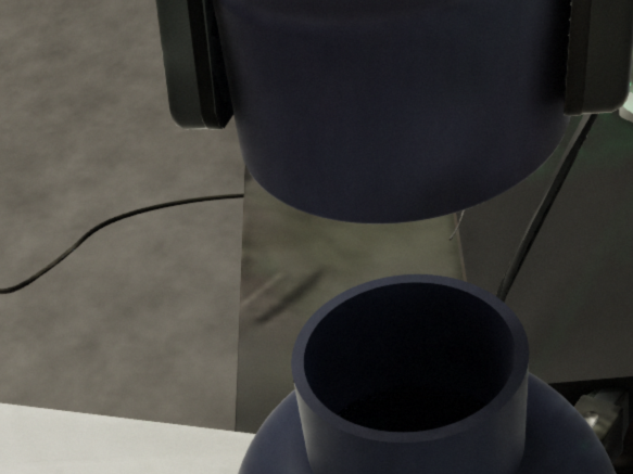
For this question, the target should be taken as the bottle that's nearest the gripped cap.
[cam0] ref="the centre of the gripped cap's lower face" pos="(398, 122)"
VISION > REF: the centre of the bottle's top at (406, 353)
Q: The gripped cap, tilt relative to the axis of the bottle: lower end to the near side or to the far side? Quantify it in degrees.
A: 0°
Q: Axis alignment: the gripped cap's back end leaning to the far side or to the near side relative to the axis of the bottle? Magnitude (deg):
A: 0°
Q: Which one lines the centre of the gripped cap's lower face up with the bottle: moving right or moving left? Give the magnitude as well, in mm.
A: 1.1 mm left
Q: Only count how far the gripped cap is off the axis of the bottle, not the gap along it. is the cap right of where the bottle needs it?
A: yes
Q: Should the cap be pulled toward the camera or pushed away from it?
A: pulled
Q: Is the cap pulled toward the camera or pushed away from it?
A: pushed
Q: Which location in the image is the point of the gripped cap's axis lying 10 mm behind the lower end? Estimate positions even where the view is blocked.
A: (395, 56)
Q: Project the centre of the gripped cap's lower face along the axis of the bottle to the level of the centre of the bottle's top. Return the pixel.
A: (412, 334)
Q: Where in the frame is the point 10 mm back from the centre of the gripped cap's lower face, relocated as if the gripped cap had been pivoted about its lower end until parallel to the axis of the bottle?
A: (394, 56)
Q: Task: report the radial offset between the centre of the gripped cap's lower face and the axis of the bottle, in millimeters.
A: 4.1
